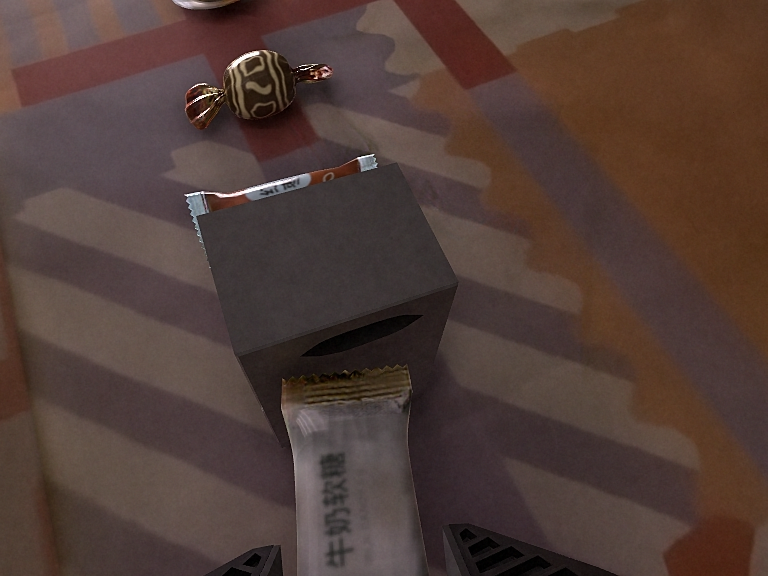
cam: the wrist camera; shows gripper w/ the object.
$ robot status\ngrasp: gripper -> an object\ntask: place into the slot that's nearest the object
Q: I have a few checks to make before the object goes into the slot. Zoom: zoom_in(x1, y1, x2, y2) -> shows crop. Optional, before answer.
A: zoom_in(160, 226, 510, 576)
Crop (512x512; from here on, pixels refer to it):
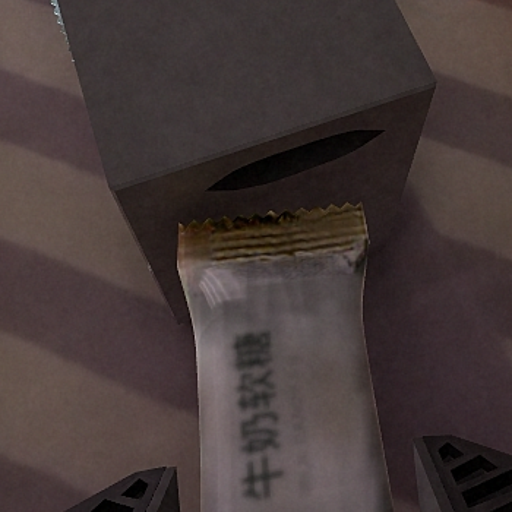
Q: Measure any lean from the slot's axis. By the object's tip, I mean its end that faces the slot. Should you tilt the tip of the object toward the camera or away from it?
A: toward
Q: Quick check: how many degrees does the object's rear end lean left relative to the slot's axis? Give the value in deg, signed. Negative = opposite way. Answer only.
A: 13
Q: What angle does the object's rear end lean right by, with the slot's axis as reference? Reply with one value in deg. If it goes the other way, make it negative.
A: -13
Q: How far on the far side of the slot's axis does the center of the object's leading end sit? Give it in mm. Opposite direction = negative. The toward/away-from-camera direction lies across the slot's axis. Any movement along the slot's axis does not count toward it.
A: 3.3
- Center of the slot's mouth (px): [297, 160]
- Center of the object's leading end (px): [270, 211]
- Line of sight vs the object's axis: 62 degrees
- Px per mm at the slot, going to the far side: 2.9
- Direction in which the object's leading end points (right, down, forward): [-0.13, -0.80, 0.58]
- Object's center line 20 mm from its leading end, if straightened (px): [323, 352]
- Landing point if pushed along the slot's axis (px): [261, 185]
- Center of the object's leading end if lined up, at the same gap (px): [308, 187]
